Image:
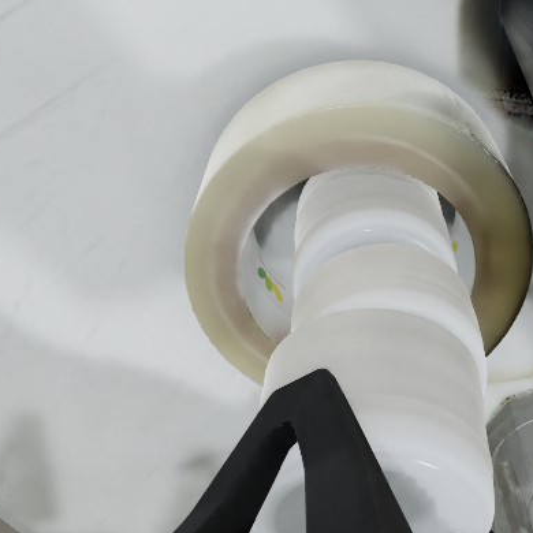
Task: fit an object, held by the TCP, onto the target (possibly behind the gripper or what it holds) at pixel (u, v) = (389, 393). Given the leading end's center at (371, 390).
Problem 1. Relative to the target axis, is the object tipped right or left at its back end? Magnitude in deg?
Left, 4 degrees
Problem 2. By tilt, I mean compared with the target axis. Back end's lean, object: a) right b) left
b
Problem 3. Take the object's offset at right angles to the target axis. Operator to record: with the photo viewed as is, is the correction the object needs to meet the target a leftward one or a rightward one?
Rightward
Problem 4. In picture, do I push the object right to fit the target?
Yes
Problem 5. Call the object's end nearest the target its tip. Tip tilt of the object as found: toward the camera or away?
As found, the tip is tilted 6° toward the camera.
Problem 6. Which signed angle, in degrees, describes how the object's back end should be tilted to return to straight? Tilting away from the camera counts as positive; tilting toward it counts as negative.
-6°
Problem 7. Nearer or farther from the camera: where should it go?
farther
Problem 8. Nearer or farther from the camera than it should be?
nearer
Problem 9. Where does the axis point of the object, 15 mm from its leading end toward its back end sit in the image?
(370, 436)
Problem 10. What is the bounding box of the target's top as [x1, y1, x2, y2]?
[294, 315, 484, 460]
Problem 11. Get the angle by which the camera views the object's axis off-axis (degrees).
47 degrees
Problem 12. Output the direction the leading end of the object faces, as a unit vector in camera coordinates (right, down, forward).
[0.06, -0.69, 0.72]
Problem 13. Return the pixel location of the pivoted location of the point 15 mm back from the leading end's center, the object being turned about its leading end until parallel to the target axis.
(375, 431)
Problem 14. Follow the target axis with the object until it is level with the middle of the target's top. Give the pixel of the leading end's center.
(370, 374)
